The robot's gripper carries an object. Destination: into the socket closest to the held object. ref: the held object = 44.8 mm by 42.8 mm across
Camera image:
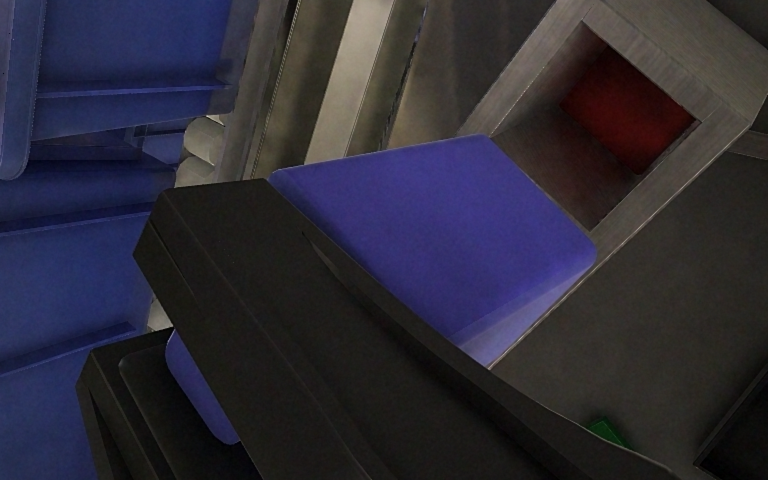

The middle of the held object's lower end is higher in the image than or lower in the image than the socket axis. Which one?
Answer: Lower
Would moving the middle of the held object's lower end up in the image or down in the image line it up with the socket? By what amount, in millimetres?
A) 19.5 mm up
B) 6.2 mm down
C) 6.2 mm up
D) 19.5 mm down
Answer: A
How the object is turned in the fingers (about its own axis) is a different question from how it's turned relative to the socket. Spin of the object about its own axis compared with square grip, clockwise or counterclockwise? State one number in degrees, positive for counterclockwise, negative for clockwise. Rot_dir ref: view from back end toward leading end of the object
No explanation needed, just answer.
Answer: 1
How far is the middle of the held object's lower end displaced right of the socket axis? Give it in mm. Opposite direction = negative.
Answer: -6.2
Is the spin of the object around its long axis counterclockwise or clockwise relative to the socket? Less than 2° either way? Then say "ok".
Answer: ok
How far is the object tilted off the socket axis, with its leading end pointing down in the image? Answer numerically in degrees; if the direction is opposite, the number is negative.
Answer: 5
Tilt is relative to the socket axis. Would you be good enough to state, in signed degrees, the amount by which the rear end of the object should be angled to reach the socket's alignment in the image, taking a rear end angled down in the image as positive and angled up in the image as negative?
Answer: +5°
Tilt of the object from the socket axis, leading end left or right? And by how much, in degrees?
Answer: Right, 7°
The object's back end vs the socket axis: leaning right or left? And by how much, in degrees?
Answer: Left, 7°
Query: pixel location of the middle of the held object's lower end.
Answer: [485, 249]
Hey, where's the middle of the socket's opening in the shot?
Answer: [585, 131]
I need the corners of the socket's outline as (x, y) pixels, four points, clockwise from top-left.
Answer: [581, 21], [701, 122], [589, 232], [487, 138]
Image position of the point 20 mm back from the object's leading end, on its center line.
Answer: [441, 268]
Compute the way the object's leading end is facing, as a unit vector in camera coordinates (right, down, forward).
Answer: [0.61, -0.21, 0.76]
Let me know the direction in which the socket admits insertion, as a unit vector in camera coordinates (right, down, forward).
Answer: [0.52, -0.31, 0.80]
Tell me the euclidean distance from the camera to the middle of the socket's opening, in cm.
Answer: 22.5 cm
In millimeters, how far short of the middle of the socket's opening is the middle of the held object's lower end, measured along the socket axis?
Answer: 60.8 mm
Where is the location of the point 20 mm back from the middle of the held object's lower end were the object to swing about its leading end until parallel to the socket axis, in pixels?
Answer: [450, 277]
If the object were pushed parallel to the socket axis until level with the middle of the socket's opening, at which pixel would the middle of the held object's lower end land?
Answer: [560, 188]
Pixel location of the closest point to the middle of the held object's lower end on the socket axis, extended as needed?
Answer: [513, 179]
